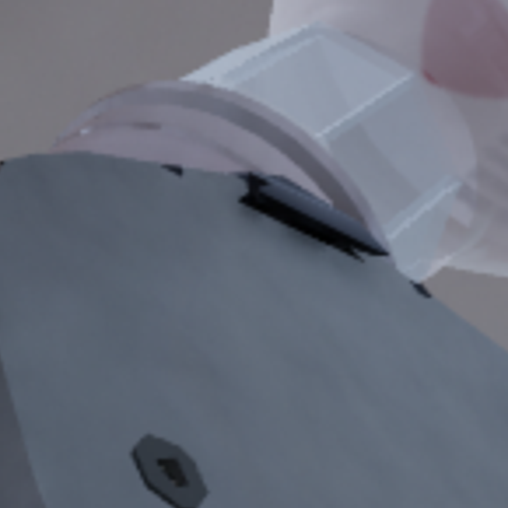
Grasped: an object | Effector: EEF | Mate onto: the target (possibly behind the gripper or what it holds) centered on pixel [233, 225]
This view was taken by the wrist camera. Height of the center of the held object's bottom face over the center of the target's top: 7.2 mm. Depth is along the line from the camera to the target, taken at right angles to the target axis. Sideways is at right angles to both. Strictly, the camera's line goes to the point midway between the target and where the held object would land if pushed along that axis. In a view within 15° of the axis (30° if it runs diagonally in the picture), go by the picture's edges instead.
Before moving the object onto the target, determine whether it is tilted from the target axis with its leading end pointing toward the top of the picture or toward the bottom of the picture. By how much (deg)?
Up, 8 deg
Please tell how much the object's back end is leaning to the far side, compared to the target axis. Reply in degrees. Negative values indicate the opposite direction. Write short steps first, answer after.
If it were straight, the object would be seen about 43° from end-on
It's seen about 43° from end-on
Its back end leans 43 - 43 = 0°
Answer: 0
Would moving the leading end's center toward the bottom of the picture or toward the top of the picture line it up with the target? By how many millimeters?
Up, 1.9 mm
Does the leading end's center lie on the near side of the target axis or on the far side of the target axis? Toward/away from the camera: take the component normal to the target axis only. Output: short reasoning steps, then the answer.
Leading end at (214, 267), target at (233, 225)
Gap along the axis ≈ 7.2 mm
Pushed straight on, it lands at (261, 233)
Its miss has a component of 18.8 px to the near side
Scale that way ≈ 8.77 px/mm
Offset = 18.8 / 8.77 = 2.1 mm
Answer: Near side
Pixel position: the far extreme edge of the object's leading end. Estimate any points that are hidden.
(96, 349)
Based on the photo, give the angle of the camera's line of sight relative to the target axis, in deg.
42 deg
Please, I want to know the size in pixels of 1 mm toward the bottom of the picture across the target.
11.7
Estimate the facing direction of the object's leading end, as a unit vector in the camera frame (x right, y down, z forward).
[0.45, -0.30, 0.84]
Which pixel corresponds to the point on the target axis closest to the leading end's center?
(185, 258)
